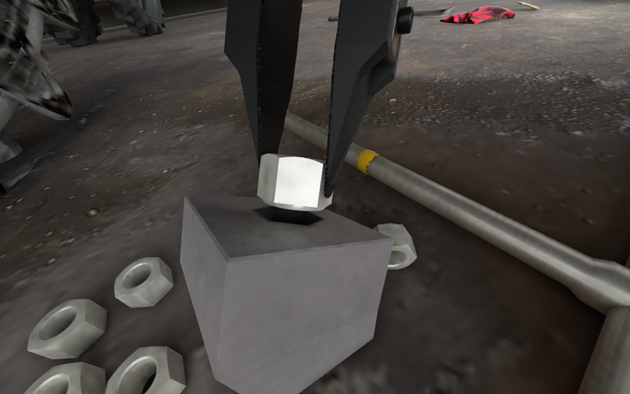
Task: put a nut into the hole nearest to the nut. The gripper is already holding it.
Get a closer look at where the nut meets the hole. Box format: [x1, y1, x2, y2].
[200, 120, 360, 280]
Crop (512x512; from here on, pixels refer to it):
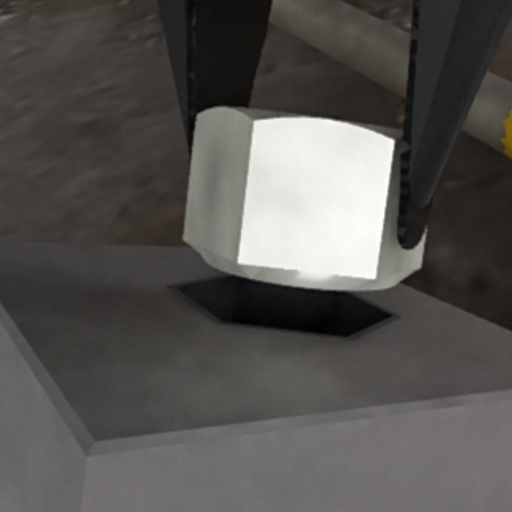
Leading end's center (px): (302, 269)
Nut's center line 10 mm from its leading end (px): (315, 164)
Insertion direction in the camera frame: [-0.16, 0.97, 0.17]
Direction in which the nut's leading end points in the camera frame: [-0.13, 0.98, 0.12]
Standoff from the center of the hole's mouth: 5.5 mm
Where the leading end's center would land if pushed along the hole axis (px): (294, 325)
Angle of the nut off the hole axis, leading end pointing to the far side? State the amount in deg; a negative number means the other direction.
-3
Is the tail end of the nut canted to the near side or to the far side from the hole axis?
Far side
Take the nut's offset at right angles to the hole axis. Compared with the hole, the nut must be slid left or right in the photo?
Left
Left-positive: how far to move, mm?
1.1 mm
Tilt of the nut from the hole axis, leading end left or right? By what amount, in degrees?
Right, 1 deg
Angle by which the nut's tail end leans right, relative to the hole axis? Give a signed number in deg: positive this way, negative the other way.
-1
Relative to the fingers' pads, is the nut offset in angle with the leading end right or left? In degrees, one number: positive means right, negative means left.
0
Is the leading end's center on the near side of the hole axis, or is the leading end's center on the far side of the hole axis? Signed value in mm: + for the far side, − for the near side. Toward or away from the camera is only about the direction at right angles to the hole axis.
-8.3
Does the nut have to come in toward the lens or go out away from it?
out
